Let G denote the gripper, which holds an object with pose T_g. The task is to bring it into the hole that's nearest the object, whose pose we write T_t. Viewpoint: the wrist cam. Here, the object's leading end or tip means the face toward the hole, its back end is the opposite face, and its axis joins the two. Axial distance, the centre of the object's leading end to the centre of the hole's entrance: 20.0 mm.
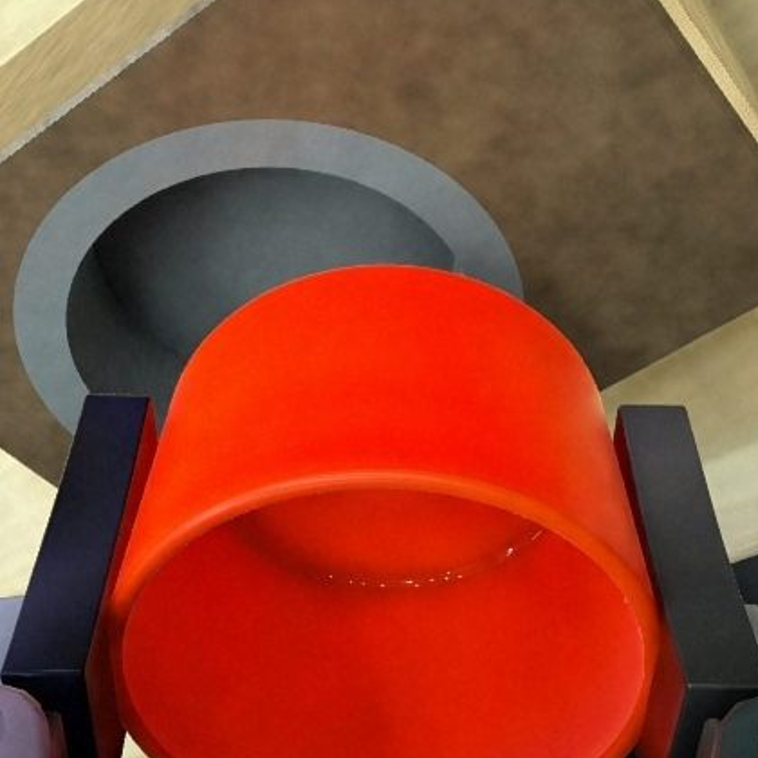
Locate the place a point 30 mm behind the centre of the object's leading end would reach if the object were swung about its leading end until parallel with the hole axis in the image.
[399, 652]

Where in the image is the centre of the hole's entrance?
[272, 335]

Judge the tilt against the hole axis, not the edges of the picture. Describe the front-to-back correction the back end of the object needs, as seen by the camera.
Leaning away from the camera

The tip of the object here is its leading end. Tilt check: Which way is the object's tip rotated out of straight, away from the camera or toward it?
The tip is rotated 4° away from the camera.

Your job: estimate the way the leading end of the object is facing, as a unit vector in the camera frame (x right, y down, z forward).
[0.02, -0.52, 0.85]

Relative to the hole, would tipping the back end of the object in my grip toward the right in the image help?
Yes

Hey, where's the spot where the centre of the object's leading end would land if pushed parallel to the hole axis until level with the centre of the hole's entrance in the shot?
[379, 319]

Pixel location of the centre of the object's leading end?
[386, 430]

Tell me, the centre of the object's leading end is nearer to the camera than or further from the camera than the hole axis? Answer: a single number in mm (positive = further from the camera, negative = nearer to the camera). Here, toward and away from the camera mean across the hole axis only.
-2.6

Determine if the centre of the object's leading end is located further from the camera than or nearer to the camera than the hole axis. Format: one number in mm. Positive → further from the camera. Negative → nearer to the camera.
-2.6

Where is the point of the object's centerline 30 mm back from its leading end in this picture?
[381, 638]

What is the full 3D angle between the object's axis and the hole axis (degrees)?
6°
